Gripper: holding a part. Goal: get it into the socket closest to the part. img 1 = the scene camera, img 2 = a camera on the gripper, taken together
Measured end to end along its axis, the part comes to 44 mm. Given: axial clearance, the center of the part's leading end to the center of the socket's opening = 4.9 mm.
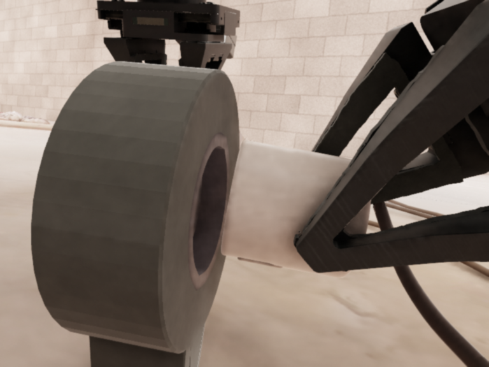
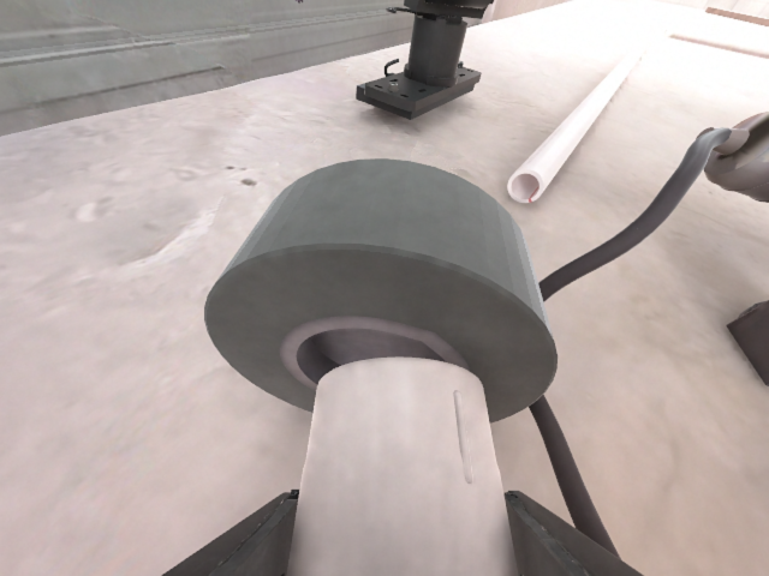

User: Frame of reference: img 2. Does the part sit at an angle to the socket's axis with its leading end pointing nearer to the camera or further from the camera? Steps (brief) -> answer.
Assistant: If it were straight, the part would be seen about 66° from end-on
It's seen about 71° from end-on
Its back end leans 71 - 66 = 5° further from the camera, so its leading end points nearer to the camera
=> nearer
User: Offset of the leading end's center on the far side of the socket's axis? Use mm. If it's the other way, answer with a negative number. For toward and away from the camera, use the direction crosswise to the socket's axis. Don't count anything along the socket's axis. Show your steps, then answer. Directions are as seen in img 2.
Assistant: Img 2: leading end at (399, 389), socket at (373, 373)
Img 1: leading end at (231, 196), socket at (212, 209)
Let g be the gap along the axis, d the offset away from img 2's camera, and s the offset to the right in img 2
s ≈ 7.5 mm
In img 2 it looks 2.7 mm out along the axis: 0.9 g + 0.44 d - 0.02 s = 2.7
In img 1 it looks -5.4 mm across the axis (down is positive): 0.97 d - 0.25 s = -5.4
Solving: g = 4.9 mm, d = -3.6 mm
=> -3.6
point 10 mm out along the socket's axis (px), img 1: (241, 213)
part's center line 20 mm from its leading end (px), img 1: (286, 207)
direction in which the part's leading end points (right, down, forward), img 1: [-0.98, -0.19, 0.01]
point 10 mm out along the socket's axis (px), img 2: (366, 409)
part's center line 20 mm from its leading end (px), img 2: (400, 480)
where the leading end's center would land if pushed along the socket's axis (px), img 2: (401, 372)
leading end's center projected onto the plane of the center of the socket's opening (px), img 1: (218, 194)
